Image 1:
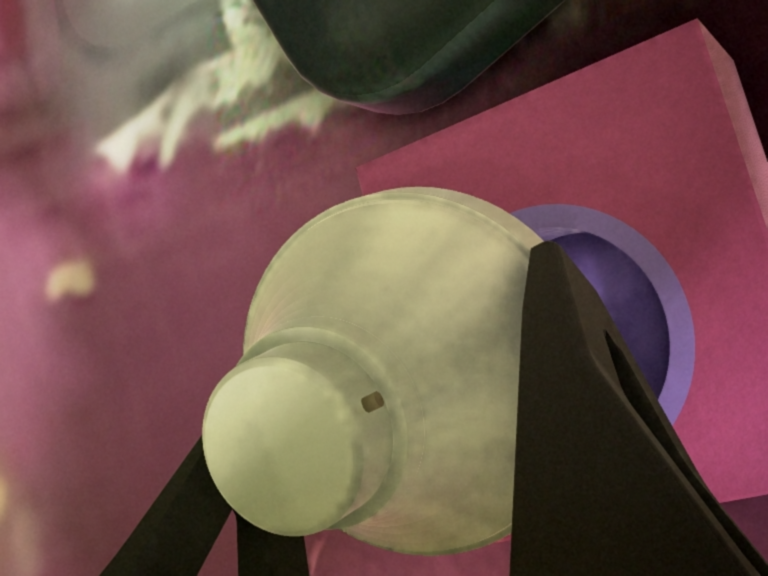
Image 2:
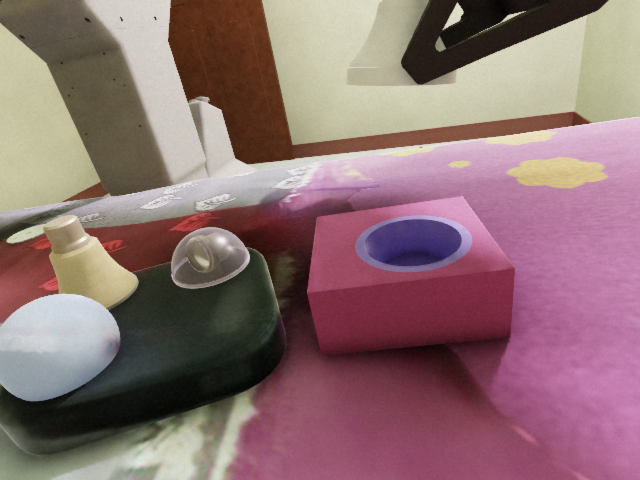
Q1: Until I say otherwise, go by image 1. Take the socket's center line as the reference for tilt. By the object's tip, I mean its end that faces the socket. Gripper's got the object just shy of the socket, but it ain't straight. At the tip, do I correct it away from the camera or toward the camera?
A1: Toward
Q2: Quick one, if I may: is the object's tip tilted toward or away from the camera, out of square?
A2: Away
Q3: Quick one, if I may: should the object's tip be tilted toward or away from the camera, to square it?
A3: Toward
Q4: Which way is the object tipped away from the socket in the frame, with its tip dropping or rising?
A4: rising
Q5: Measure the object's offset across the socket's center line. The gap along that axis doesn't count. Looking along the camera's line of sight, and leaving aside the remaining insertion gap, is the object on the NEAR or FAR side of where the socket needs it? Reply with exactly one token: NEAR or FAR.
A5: NEAR
